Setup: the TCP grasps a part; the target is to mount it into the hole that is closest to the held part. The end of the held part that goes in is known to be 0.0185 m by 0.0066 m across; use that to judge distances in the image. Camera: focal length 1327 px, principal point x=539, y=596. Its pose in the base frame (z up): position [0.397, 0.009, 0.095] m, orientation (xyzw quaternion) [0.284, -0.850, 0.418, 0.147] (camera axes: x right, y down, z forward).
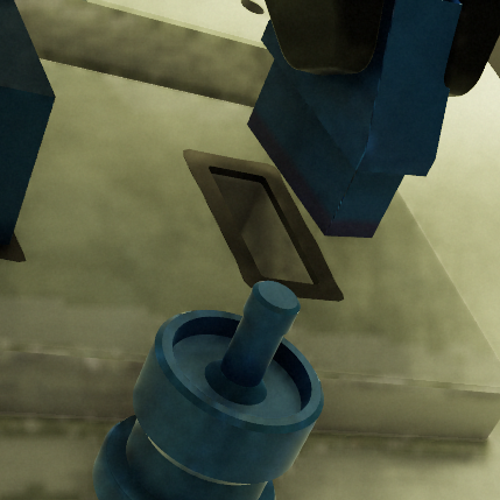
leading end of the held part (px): x=309, y=180
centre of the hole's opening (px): x=263, y=224
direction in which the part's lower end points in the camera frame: [-0.49, 0.62, 0.62]
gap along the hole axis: 0.007 m
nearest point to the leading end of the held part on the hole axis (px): x=286, y=172
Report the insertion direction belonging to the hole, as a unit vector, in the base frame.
[0.00, 0.00, -1.00]
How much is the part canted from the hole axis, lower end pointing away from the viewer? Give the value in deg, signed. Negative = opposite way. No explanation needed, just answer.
1
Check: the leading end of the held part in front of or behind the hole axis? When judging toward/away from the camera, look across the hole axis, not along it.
behind
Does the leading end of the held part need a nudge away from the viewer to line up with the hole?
no
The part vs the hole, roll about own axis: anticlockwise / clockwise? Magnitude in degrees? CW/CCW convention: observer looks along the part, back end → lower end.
9° anticlockwise
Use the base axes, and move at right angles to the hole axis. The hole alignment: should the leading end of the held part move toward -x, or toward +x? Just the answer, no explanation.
+x
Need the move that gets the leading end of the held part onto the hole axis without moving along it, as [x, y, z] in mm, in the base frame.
[2.1, 1.6, 0.0]
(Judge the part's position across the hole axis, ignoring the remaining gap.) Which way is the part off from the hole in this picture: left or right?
right
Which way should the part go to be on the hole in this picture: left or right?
left
